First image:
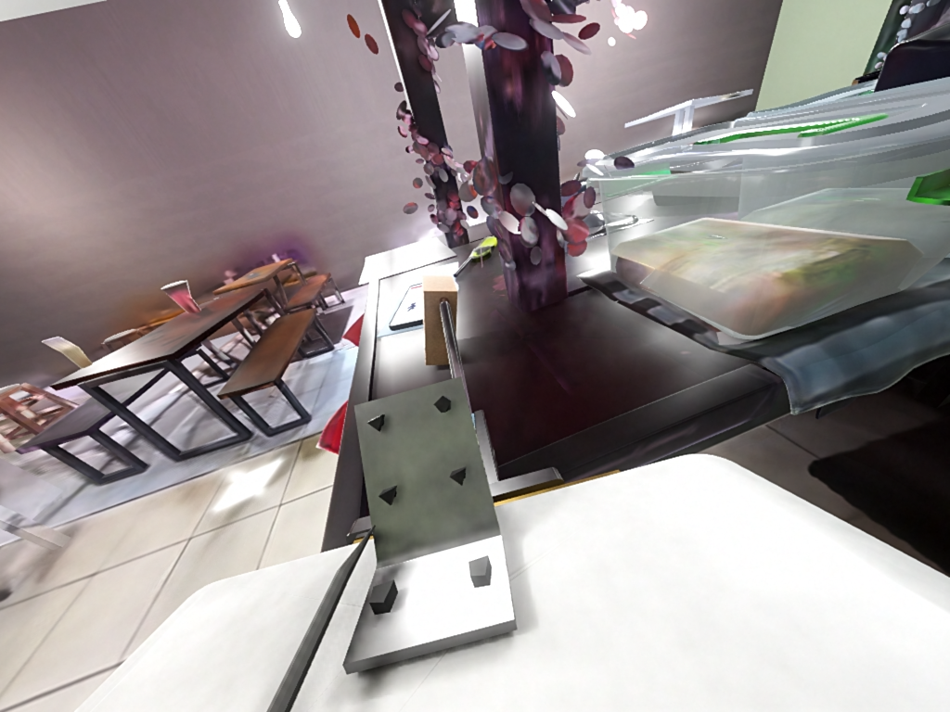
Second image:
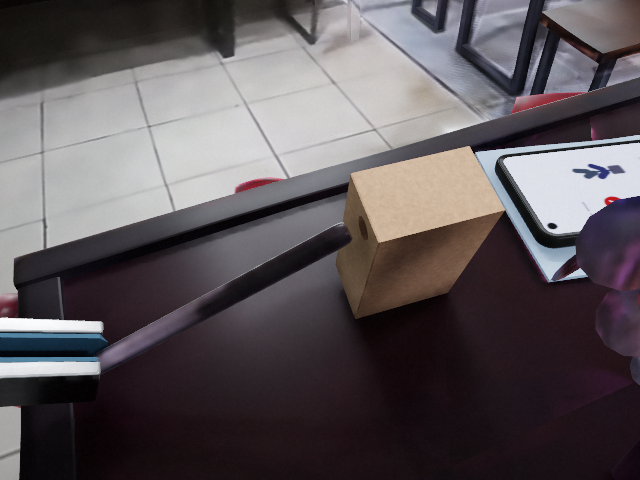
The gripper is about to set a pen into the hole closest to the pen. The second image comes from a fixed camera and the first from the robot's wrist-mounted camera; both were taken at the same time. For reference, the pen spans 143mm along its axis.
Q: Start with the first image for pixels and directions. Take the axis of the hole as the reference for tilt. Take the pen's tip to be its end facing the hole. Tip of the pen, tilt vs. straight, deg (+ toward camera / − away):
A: 24°

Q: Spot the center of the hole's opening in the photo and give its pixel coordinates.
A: (444, 302)

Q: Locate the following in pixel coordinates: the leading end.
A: (444, 304)

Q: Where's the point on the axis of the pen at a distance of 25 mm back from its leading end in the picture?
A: (448, 325)

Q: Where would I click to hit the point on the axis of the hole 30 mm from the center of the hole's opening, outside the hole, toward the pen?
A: (447, 315)

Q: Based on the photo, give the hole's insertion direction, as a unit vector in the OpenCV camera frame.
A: [-0.18, -0.52, 0.84]

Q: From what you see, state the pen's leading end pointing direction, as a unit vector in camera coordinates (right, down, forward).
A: [-0.20, -0.82, 0.54]

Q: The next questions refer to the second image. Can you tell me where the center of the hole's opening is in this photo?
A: (363, 228)

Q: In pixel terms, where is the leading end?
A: (348, 231)

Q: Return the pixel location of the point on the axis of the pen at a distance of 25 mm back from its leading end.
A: (289, 262)

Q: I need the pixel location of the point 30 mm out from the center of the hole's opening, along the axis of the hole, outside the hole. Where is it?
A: (285, 248)

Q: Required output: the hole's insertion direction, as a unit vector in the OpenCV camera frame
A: [0.95, -0.24, 0.18]

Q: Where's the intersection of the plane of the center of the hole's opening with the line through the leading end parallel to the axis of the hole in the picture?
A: (363, 227)

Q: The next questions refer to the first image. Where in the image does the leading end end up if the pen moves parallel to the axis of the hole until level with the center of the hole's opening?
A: (443, 301)
